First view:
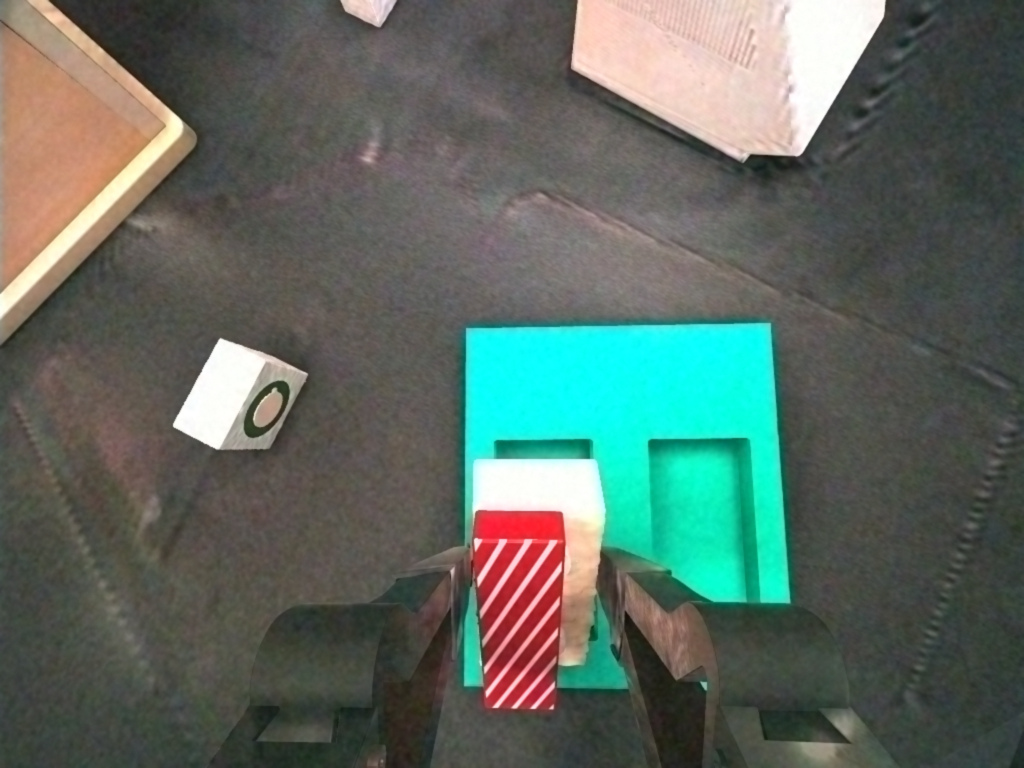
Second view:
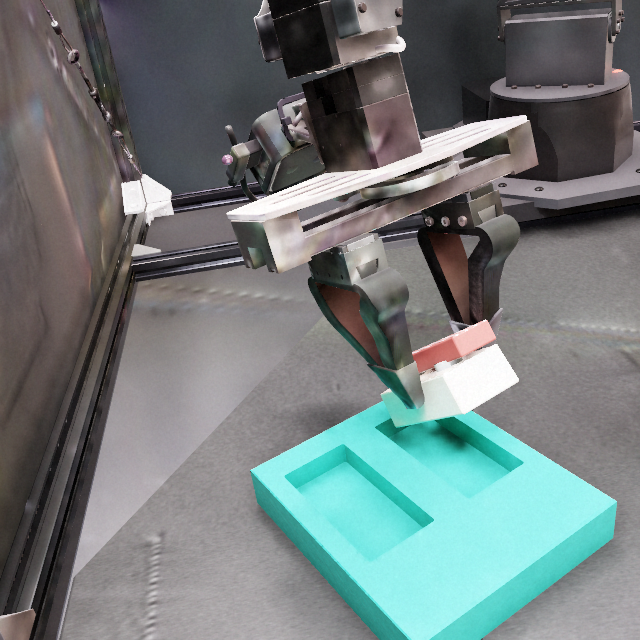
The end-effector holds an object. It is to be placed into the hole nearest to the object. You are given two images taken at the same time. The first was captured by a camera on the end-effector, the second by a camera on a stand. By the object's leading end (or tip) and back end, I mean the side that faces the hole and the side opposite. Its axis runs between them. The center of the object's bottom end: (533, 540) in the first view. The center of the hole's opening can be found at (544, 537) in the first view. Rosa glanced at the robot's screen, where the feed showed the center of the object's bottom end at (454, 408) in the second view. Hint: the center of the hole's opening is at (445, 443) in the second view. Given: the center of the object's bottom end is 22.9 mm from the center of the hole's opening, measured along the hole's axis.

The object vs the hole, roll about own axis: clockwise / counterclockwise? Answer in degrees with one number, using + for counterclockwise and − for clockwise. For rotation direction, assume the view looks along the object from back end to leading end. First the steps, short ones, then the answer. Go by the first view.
Across its leading end, its midline runs from (479, 539) to (587, 542)
Matched to the hole, that would run from (479, 540) to (587, 540)
So it's rolled about 2° clockwise
Answer: -2
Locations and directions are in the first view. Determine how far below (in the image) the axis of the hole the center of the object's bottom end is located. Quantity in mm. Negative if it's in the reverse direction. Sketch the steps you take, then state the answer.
Leading end at (533, 540), hole at (544, 537)
Gap along the axis ≈ 22.9 mm
Pushed straight in, it lands at (533, 528)
Its miss has a component of 8.8 px up in the image
Scale that way ≈ 2.74 px/mm
Offset = 8.8 / 2.74 = 3.2 mm
Answer: -3.2
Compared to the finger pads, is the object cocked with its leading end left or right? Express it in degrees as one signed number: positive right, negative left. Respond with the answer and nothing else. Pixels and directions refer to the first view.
0
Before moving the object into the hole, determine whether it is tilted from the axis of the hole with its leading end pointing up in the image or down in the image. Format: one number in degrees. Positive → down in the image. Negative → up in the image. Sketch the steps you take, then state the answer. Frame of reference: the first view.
Leading end at (533, 540)
30 mm back along its center line: (534, 626)
If it were straight, that would be at (532, 562)
The difference has a component of 70.4 px down in the image
At about 3.83 px/mm, that's 70.4 / 3.83 = 18.4 mm
Its back end leans asin(18.4 / 30) = 38° that way, so its leading end points up in the image
Answer: -38
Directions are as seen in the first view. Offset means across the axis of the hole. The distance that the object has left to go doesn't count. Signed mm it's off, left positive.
4.1 mm
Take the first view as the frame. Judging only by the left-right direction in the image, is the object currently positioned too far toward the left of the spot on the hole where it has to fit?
Yes
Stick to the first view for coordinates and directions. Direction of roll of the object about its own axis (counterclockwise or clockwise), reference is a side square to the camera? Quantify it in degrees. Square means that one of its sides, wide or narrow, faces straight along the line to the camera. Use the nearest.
clockwise, 2 degrees
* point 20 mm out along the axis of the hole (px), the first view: (545, 549)
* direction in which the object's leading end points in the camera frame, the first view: [0.03, -0.51, 0.86]
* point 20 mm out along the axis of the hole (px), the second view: (444, 413)
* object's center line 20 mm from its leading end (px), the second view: (436, 372)
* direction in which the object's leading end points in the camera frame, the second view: [0.44, 0.89, -0.08]
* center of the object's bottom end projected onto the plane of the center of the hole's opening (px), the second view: (455, 443)
